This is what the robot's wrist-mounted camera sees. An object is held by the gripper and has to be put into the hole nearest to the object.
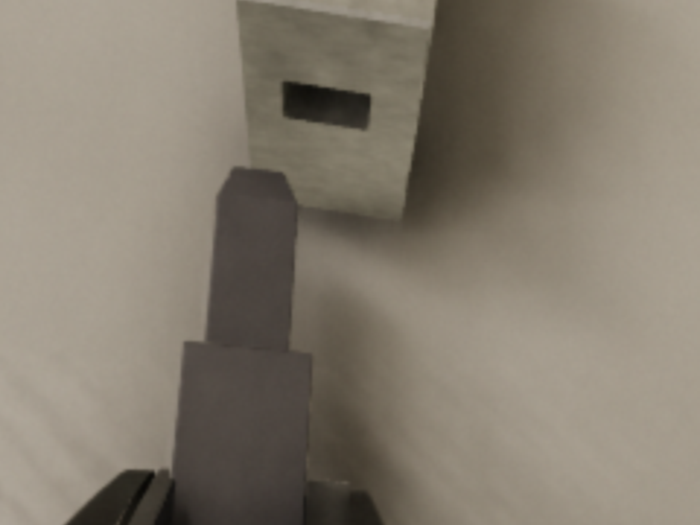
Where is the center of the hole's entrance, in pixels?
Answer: x=326, y=106
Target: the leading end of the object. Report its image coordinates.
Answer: x=255, y=178
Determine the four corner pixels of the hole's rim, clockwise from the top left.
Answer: x=281, y=80, x=371, y=94, x=368, y=131, x=282, y=117
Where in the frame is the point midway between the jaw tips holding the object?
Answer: x=235, y=444
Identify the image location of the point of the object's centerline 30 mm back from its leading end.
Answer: x=233, y=471
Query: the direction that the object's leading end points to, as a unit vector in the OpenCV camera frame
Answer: [0.03, -0.88, 0.48]
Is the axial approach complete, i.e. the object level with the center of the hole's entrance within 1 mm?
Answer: No
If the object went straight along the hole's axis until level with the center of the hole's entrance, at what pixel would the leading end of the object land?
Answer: x=268, y=116
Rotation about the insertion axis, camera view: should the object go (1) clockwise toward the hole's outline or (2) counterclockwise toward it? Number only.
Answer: 2
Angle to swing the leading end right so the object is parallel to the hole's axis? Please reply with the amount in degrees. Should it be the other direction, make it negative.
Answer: 7
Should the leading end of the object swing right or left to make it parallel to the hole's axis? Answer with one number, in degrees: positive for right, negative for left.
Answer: 7
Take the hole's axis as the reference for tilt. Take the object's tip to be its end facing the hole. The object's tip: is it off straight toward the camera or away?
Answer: Away, by 6°.
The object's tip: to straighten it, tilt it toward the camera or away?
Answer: Toward, by 6°.
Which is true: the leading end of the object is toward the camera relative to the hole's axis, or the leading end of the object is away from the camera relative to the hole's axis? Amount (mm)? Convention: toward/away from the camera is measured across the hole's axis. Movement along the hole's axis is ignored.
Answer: Away, 5.4 mm
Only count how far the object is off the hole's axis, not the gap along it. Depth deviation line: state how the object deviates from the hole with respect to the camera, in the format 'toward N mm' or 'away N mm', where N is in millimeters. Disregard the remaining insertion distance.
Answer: away 5.4 mm
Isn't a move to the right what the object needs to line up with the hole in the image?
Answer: Yes
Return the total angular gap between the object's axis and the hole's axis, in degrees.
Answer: 9°
